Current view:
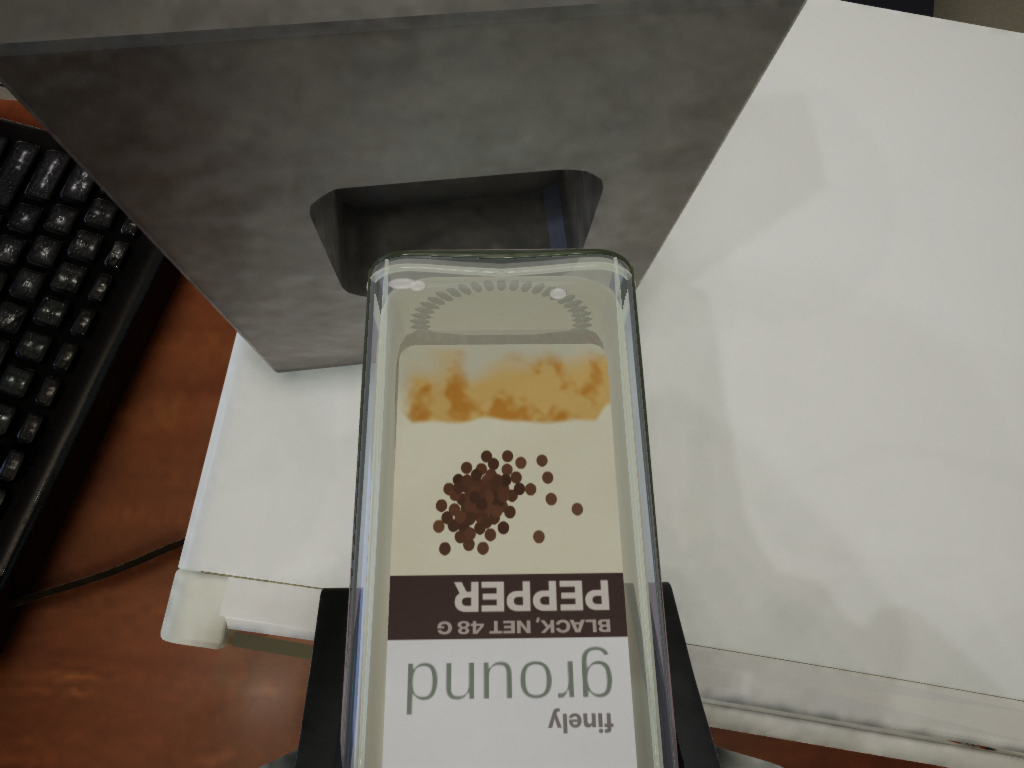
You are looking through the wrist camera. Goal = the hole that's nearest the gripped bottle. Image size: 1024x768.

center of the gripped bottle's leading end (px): (501, 307)
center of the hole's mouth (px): (459, 242)
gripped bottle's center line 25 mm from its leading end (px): (503, 440)
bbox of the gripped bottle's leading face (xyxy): [364, 240, 638, 358]
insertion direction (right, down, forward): [-0.12, -0.97, 0.23]
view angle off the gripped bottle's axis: 61.4 degrees
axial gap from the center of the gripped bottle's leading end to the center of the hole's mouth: 13 mm
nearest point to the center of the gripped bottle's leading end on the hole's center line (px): (467, 310)
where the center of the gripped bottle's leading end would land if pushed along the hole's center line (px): (492, 240)
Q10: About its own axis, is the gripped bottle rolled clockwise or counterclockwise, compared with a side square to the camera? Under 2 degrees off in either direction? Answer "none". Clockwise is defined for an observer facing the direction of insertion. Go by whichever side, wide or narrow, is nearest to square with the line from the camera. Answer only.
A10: none
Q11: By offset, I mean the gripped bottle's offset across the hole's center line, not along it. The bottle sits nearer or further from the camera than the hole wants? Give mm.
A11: Further, 1 mm.
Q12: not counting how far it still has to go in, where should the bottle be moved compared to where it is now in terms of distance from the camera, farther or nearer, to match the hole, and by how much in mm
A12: nearer, 1 mm
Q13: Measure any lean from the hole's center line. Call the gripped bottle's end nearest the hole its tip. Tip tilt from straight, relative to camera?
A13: 9.7° away from the camera.
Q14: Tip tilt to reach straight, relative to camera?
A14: 9.7° toward the camera.
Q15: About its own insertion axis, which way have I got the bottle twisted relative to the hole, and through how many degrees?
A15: Counterclockwise, through 1.5 degrees.
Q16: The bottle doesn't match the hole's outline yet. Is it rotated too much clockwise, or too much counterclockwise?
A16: It's rotated too much counterclockwise.
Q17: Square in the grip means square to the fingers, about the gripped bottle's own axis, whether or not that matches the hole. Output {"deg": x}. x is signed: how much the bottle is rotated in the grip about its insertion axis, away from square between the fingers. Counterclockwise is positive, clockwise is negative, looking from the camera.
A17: {"deg": 1.5}
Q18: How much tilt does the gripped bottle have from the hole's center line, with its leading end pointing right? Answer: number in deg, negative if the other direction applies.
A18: 5.8
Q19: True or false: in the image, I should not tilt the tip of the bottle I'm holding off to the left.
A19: False
